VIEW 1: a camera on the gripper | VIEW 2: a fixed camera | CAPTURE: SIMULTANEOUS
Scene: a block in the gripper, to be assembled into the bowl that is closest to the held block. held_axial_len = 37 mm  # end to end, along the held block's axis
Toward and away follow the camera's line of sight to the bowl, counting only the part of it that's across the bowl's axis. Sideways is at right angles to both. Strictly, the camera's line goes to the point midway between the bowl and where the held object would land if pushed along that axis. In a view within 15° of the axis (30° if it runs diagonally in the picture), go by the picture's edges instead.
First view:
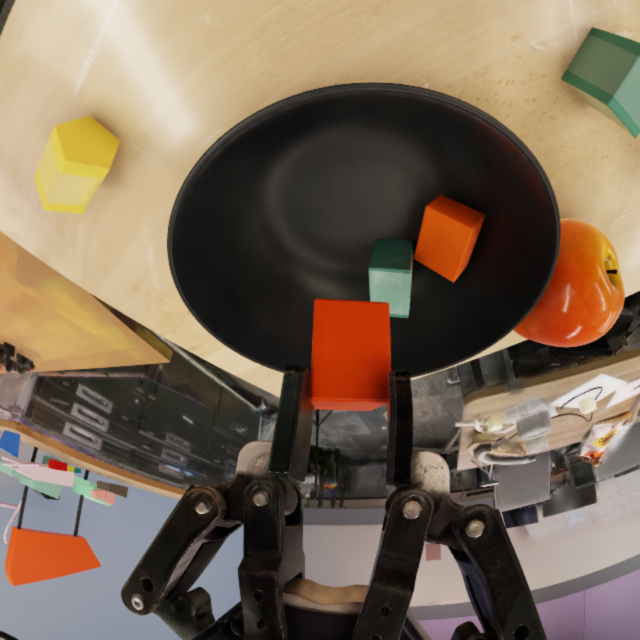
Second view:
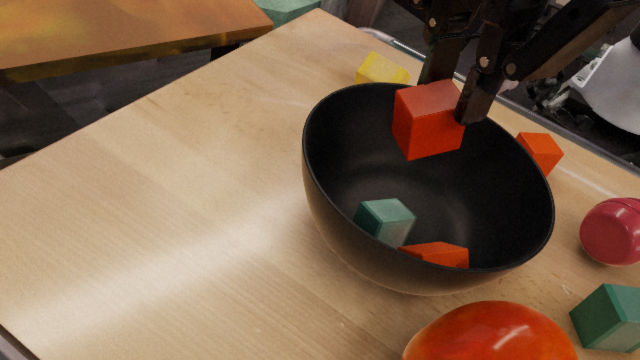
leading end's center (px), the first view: [347, 317]
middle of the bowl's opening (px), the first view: [369, 295]
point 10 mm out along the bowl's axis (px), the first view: [370, 313]
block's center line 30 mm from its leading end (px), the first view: [345, 389]
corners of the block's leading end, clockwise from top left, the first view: [314, 297], [389, 301], [371, 332], [312, 329]
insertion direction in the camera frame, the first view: [0.03, -0.80, 0.60]
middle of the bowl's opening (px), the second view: [430, 160]
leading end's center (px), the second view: [424, 140]
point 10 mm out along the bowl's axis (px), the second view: [436, 149]
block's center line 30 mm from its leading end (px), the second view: [430, 105]
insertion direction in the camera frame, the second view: [-0.23, 0.68, 0.69]
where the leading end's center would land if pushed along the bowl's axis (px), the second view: [419, 151]
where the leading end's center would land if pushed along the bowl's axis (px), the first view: [346, 299]

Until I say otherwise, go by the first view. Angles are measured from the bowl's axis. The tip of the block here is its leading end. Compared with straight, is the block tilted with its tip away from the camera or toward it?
It's tilted with its tip toward the camera.

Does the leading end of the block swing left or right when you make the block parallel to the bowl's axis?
left

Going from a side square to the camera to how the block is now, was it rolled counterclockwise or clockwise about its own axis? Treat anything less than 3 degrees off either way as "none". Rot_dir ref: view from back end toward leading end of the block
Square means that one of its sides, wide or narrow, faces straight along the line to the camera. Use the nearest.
clockwise

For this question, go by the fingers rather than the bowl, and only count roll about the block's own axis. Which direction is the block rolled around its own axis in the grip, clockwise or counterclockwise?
clockwise

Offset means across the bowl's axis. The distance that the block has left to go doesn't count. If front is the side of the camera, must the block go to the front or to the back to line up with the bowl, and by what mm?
To the front, 2 mm.

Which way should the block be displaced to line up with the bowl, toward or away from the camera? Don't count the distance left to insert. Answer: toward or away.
toward

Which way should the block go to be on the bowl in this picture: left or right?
right

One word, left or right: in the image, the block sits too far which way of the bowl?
left

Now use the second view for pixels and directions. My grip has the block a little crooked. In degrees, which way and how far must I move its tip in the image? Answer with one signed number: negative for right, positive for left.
12.1°

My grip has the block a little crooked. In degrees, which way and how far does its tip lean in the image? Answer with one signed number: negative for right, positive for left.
-12.1°

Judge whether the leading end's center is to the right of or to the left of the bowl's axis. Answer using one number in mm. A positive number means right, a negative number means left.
-9

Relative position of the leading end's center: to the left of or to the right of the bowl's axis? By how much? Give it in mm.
left, 9 mm
